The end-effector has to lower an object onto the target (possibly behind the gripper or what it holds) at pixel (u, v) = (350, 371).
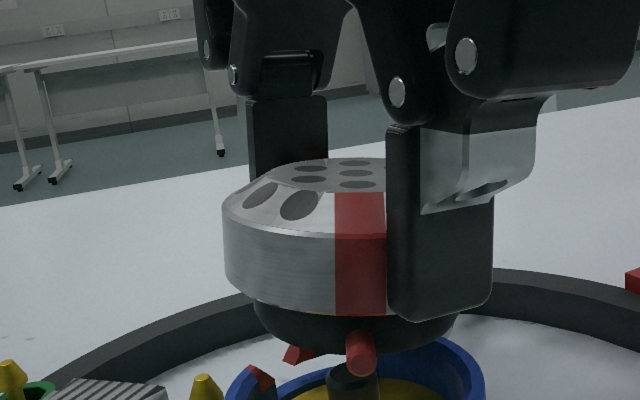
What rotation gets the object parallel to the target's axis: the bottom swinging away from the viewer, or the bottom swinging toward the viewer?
Away
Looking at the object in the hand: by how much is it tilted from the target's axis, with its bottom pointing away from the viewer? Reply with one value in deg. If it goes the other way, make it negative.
-2.2
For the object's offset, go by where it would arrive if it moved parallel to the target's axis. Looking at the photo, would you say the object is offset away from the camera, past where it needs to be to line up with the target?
Yes
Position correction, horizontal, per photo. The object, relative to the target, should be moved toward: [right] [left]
Left
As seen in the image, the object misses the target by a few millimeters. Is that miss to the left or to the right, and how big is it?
To the right, 3 mm
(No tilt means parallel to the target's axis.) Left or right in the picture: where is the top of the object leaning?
Right
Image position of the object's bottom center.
[356, 313]
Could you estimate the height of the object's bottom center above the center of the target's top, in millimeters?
8 mm
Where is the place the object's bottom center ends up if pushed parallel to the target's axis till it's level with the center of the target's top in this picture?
[360, 343]
